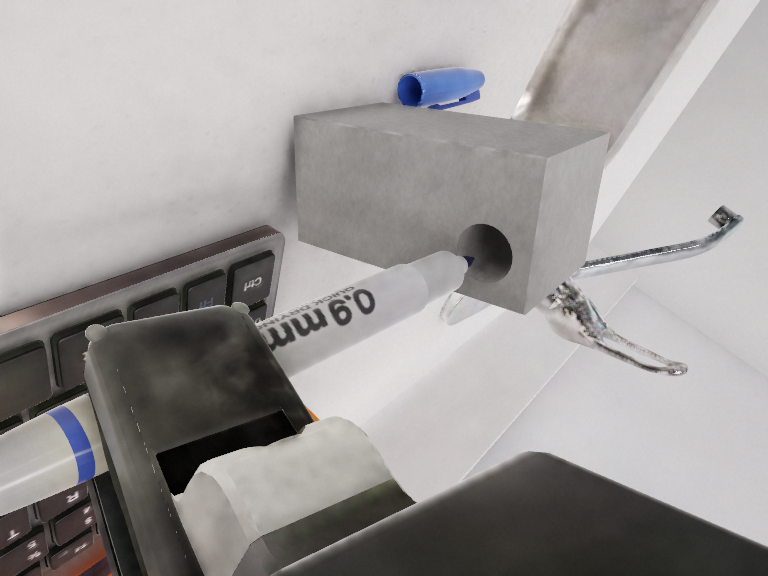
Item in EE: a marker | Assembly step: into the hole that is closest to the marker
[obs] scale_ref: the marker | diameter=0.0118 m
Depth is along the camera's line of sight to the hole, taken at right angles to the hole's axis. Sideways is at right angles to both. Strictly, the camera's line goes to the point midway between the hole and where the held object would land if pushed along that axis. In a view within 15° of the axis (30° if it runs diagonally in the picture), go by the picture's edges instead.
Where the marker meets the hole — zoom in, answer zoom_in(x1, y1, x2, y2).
zoom_in(360, 130, 590, 360)
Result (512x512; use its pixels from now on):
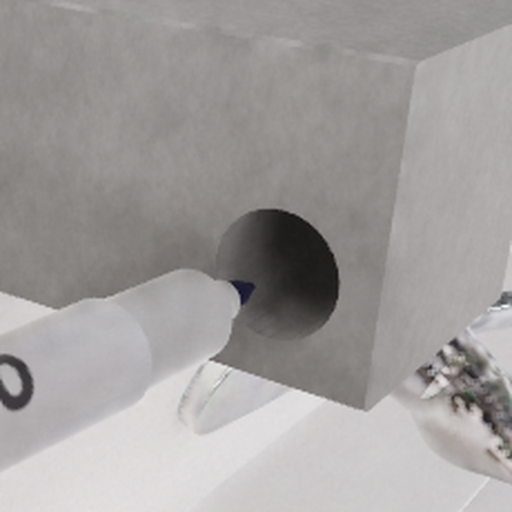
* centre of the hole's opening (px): (275, 275)
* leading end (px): (252, 286)
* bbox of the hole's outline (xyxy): [216, 208, 339, 340]
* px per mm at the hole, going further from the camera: 6.9
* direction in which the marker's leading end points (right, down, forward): [0.62, -0.27, 0.74]
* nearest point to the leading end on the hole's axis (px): (243, 295)
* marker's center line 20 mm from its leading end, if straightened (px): (161, 340)
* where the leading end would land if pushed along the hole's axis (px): (285, 267)

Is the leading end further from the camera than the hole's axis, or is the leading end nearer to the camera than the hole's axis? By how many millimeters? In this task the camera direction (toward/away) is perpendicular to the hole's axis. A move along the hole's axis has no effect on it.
2 mm nearer

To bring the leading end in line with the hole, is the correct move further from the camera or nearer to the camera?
further
